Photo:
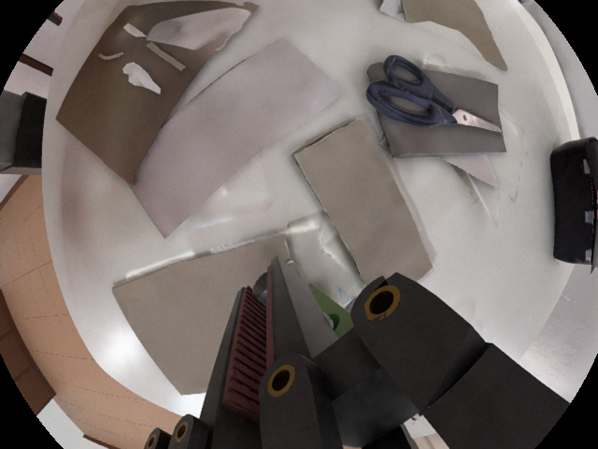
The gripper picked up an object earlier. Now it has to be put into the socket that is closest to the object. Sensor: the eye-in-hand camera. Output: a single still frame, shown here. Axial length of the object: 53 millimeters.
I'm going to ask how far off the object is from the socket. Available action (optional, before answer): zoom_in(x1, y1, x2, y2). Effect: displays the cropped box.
zoom_in(280, 290, 380, 390)
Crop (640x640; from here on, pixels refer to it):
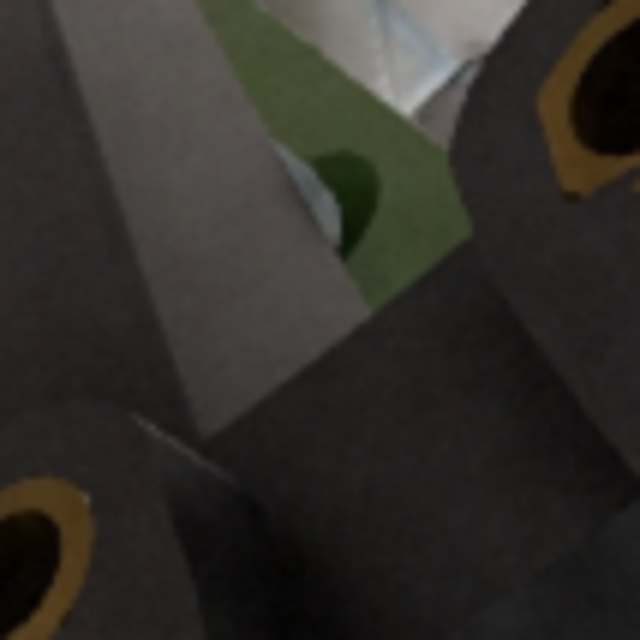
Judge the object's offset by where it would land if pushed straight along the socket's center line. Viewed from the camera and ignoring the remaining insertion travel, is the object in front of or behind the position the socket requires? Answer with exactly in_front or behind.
in_front
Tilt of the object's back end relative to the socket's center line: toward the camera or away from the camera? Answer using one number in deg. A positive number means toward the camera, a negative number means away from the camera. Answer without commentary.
+15
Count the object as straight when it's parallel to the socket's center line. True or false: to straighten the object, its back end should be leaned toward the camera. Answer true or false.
false
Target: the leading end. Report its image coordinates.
[281, 247]
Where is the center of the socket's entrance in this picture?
[288, 233]
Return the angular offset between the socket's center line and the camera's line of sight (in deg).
57
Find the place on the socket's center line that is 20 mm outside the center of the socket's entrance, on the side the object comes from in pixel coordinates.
[167, 103]
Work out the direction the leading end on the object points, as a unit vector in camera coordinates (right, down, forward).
[0.62, 0.66, 0.42]
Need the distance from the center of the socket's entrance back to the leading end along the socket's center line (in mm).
2.2
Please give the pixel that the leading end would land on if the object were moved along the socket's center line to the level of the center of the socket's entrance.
[294, 261]
